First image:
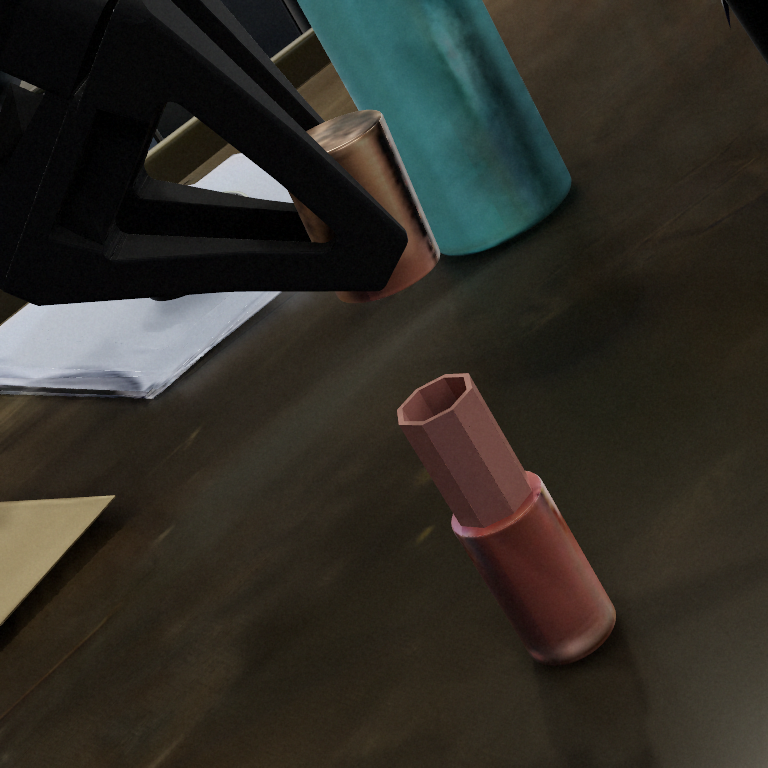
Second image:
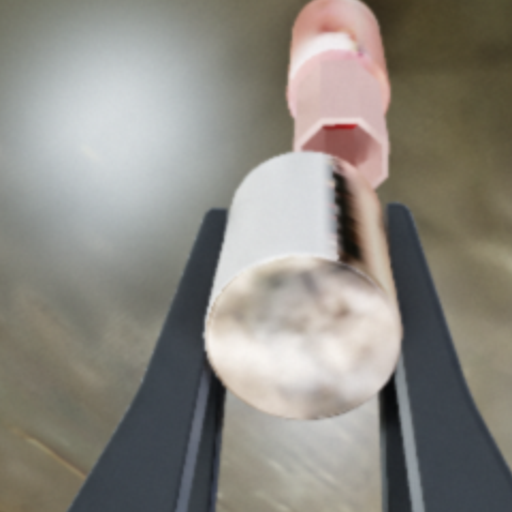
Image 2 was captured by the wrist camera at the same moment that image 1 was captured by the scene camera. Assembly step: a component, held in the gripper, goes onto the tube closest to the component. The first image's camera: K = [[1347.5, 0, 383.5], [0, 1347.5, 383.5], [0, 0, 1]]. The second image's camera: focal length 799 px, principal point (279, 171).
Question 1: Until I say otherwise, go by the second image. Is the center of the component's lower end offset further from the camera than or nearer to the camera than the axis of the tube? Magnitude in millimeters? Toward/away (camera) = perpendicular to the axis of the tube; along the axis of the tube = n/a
nearer, 4.6 mm

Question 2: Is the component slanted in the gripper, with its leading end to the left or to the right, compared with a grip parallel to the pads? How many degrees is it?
0 degrees

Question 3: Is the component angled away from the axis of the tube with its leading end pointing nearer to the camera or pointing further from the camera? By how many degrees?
further, 6 degrees

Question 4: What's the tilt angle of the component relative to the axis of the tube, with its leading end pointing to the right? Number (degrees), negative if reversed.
-1
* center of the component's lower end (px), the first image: (388, 275)
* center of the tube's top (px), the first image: (433, 398)
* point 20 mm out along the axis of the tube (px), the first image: (393, 330)
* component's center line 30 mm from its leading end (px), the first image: (337, 158)
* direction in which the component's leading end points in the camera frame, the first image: [0.38, 0.82, 0.42]
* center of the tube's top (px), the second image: (340, 160)
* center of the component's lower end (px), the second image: (305, 220)
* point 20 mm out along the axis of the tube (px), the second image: (343, 212)
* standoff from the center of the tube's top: 30.2 mm
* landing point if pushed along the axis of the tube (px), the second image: (308, 141)
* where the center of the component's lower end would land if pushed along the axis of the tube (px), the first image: (449, 378)

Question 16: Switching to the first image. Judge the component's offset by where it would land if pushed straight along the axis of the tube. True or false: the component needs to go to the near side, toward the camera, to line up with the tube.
True

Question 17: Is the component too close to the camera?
No.

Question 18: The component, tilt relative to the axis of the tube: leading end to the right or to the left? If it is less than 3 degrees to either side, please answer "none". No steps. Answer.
left

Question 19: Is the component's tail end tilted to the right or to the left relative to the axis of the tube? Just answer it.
right
